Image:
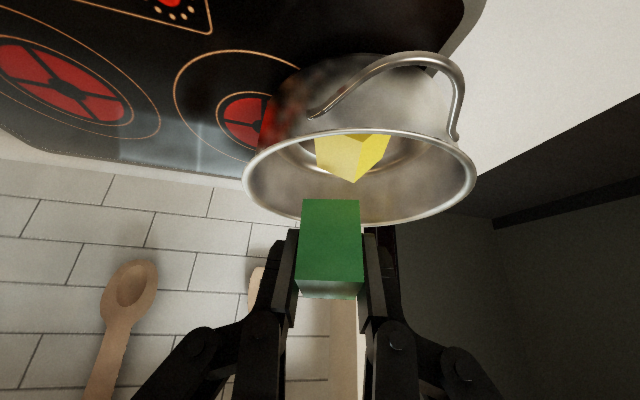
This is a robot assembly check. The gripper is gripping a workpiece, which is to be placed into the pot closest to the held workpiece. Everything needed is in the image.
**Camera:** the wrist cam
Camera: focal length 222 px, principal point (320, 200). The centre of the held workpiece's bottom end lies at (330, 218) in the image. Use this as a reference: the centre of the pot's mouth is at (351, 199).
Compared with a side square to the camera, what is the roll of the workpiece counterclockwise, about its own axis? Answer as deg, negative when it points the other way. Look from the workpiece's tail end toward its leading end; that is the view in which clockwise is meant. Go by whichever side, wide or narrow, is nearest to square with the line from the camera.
0

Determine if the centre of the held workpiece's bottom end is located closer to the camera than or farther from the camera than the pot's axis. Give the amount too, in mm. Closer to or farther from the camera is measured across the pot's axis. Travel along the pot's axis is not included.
Closer, 5.5 mm

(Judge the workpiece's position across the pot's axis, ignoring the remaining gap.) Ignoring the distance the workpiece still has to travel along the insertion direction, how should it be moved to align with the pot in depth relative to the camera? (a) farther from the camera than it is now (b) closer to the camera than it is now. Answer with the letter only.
a

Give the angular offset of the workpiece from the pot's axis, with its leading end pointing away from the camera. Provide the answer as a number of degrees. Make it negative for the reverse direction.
11

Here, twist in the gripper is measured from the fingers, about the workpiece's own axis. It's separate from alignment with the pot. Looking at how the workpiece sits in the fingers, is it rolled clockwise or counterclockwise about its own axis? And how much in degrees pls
Counterclockwise, 2 deg
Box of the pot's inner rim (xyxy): [247, 134, 469, 226]
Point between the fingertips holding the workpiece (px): (329, 253)
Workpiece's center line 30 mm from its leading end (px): (329, 275)
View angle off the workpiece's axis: 61 deg
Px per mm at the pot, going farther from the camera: 0.7
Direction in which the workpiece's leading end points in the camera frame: [0.05, -0.83, 0.55]
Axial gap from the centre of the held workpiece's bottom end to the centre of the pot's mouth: 13.4 mm
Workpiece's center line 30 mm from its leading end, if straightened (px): (329, 277)
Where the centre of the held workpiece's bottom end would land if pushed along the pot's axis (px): (331, 195)
